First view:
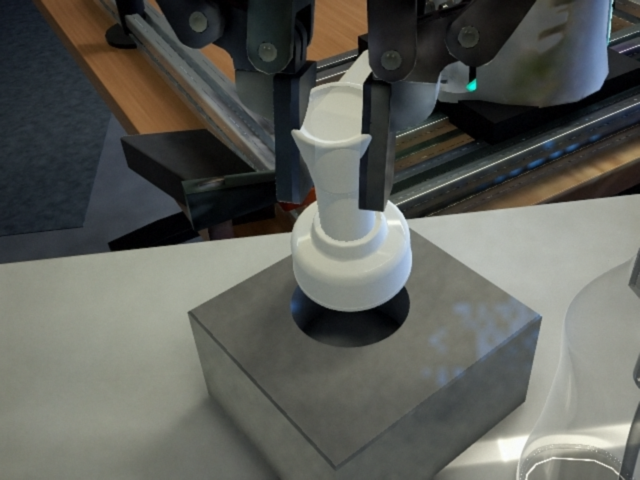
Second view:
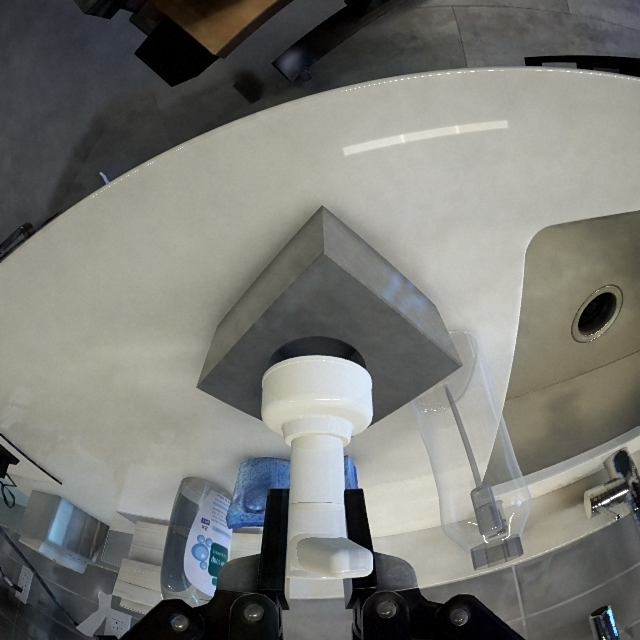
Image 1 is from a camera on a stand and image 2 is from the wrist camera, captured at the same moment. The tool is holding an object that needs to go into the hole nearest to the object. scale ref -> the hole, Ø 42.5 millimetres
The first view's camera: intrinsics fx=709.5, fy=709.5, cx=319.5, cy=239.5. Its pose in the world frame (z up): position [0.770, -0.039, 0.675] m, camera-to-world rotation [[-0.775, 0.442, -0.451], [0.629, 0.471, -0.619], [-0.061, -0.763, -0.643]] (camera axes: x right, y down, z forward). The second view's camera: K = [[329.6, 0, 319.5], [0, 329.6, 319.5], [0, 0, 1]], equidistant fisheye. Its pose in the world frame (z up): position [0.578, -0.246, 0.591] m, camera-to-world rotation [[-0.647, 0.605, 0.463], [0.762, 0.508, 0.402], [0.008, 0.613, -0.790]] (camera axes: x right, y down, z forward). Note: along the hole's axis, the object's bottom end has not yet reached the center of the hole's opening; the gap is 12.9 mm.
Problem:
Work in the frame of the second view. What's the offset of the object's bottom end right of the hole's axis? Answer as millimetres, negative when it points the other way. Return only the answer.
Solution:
0.1
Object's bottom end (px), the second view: (316, 385)
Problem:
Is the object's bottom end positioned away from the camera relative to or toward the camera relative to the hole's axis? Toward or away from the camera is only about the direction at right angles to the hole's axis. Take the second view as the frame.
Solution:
Toward
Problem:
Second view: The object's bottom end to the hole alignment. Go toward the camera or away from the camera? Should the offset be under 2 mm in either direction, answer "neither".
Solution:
Away
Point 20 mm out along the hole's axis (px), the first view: (347, 260)
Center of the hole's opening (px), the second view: (316, 373)
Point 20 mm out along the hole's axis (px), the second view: (316, 411)
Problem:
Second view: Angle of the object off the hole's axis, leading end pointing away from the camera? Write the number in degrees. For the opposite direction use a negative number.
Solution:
-12
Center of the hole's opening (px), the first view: (349, 302)
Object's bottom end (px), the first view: (352, 261)
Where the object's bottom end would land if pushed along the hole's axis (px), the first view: (353, 287)
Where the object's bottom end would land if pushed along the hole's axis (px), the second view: (316, 361)
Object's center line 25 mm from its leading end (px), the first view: (346, 216)
